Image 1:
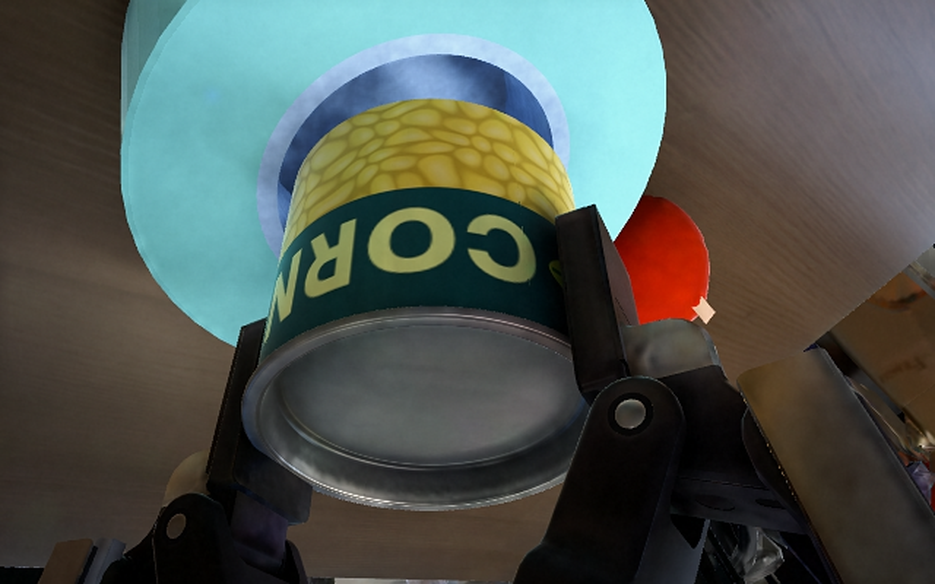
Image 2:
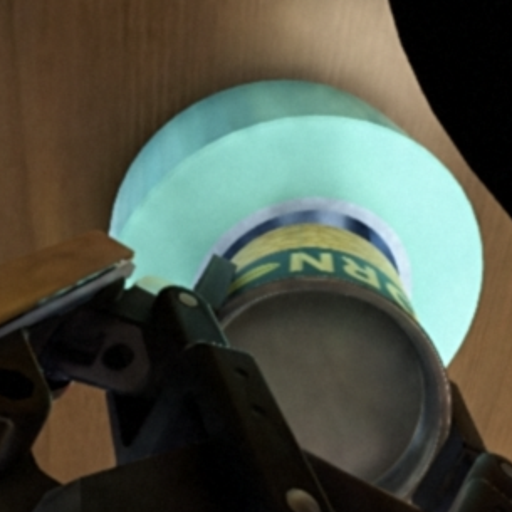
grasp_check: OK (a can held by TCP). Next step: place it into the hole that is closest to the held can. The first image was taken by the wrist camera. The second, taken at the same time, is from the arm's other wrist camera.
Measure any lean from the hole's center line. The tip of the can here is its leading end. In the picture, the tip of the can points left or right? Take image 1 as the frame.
right
